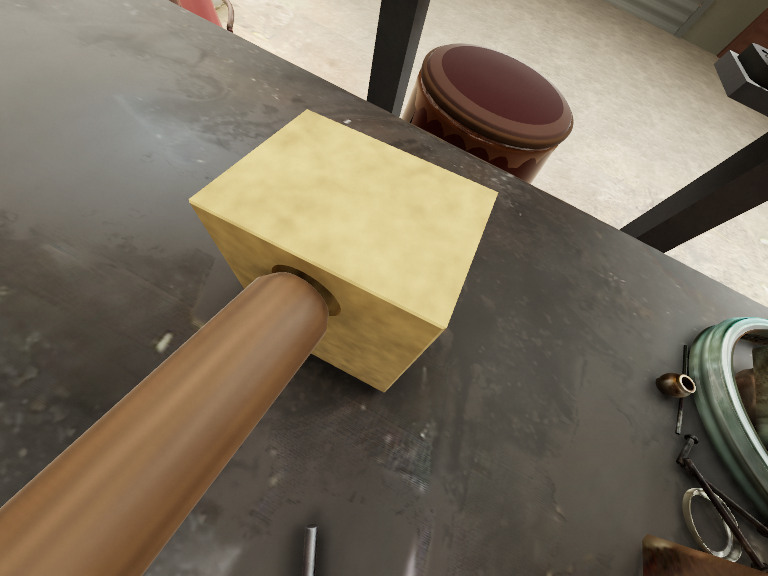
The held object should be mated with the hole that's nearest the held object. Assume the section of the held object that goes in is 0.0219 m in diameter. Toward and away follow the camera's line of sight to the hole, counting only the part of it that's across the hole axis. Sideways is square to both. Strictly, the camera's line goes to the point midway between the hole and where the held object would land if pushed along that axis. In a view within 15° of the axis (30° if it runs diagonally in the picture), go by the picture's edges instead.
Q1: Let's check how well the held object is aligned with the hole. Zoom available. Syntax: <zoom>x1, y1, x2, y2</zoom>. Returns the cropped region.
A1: <zoom>70, 160, 480, 570</zoom>
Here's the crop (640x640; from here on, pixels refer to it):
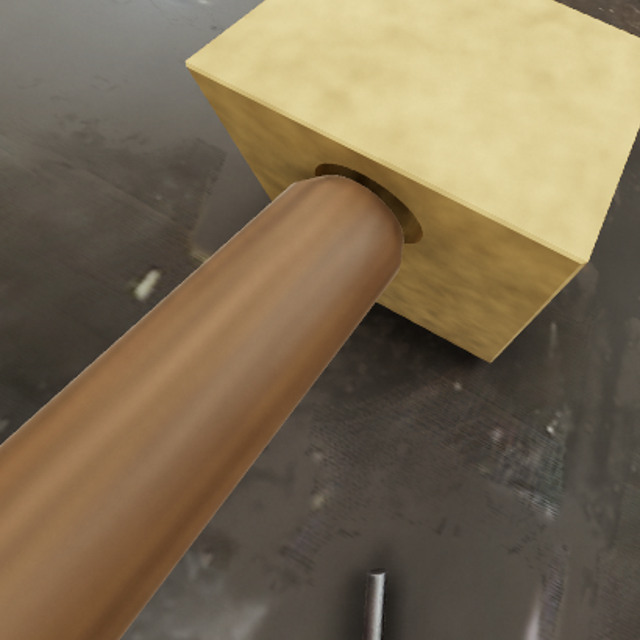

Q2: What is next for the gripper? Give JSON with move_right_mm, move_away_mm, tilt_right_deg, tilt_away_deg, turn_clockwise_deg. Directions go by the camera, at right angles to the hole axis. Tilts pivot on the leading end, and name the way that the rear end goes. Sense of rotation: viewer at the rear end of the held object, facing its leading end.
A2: {"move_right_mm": 0.3, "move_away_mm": 5.0, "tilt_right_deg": 5, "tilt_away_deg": 7, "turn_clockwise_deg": 0}

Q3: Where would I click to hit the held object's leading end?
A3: (362, 212)

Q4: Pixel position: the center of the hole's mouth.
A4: (368, 206)

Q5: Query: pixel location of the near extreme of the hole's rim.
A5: (383, 187)

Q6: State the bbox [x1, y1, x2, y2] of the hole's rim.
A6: [314, 163, 422, 243]

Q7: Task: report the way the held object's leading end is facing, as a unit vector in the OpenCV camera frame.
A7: [0.44, -0.66, 0.61]

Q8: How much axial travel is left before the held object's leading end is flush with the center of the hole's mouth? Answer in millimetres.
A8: 3.3 mm

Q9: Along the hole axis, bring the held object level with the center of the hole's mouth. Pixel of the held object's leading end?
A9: (373, 197)
